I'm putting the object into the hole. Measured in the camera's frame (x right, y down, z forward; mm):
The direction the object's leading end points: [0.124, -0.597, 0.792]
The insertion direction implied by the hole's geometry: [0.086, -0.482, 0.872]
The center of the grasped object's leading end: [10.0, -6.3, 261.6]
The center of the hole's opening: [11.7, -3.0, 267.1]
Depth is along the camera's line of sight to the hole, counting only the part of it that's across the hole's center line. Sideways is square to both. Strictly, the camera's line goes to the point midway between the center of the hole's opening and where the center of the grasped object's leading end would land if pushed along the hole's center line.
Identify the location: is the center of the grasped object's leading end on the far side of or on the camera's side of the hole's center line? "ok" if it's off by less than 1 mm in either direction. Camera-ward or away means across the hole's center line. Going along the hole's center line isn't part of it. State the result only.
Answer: Camera's side
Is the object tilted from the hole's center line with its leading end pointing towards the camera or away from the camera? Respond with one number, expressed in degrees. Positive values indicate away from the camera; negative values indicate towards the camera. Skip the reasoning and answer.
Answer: -8
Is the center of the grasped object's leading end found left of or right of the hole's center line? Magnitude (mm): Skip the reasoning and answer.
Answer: 1.8 mm left
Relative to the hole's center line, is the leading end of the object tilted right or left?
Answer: Right
